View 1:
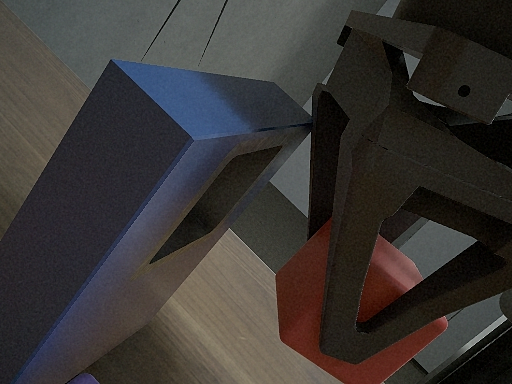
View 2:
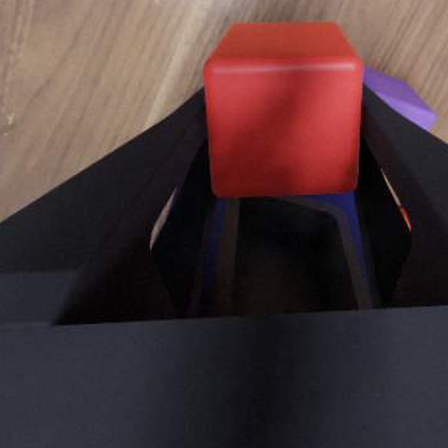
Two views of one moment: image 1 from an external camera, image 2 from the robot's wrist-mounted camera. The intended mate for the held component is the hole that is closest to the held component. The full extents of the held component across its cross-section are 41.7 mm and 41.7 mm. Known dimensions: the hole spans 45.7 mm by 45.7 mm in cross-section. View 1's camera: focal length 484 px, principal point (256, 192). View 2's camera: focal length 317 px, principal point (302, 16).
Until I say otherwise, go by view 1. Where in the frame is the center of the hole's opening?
(220, 200)

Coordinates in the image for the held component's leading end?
(311, 267)

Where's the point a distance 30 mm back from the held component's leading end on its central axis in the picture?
(370, 311)

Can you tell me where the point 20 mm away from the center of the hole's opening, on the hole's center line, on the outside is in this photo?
(264, 243)

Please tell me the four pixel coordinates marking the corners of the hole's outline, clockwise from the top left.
(233, 156), (285, 144), (212, 231), (145, 266)

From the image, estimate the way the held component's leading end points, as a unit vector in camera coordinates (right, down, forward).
[-0.77, -0.59, -0.25]

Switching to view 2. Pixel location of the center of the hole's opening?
(294, 253)

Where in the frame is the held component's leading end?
(285, 152)

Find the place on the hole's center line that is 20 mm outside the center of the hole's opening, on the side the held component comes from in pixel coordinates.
(317, 212)

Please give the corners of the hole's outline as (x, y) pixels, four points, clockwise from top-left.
(241, 188), (335, 214), (366, 340), (229, 314)

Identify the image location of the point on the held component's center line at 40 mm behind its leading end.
(284, 41)

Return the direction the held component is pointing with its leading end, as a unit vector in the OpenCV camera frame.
[0.00, 0.97, 0.23]

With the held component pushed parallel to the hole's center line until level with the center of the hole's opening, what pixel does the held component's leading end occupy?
(244, 232)

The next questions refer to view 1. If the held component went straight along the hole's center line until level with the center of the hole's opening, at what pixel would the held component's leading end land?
(239, 197)

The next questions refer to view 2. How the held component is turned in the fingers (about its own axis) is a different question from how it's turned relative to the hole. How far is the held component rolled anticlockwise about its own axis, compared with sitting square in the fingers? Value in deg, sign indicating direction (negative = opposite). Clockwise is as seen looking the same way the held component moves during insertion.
0

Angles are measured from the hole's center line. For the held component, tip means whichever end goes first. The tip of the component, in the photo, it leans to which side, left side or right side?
right

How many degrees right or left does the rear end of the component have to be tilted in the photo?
23° right.

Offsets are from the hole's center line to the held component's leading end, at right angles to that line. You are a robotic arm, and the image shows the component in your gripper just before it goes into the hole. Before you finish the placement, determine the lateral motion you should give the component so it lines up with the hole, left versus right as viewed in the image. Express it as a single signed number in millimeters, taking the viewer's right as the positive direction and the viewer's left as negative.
+19.3 mm

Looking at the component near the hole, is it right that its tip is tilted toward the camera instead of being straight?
No

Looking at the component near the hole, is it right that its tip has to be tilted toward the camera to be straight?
Yes

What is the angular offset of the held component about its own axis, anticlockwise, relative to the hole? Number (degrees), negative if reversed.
-4

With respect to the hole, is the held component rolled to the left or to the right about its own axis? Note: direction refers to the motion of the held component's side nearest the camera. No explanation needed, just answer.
left
